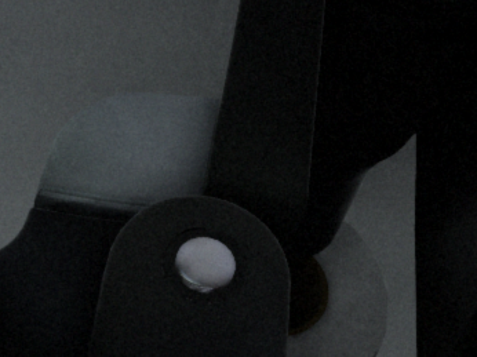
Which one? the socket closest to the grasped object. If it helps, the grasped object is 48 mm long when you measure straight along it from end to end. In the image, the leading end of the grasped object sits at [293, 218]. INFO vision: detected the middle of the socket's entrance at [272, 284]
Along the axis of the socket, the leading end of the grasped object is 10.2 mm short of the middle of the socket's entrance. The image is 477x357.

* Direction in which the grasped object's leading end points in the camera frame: [-0.26, 0.65, 0.72]
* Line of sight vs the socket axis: 36 degrees
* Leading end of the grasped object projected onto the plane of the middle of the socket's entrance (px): [271, 266]
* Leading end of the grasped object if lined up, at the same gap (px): [294, 236]
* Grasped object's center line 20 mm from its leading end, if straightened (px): [342, 111]
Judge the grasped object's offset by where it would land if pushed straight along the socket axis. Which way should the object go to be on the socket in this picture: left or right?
right
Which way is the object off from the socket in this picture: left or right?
left
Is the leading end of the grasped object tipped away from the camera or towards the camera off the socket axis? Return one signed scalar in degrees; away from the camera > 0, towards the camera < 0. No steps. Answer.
7
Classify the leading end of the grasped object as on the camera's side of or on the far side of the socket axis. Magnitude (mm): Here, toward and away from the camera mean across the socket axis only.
2 mm to the far side
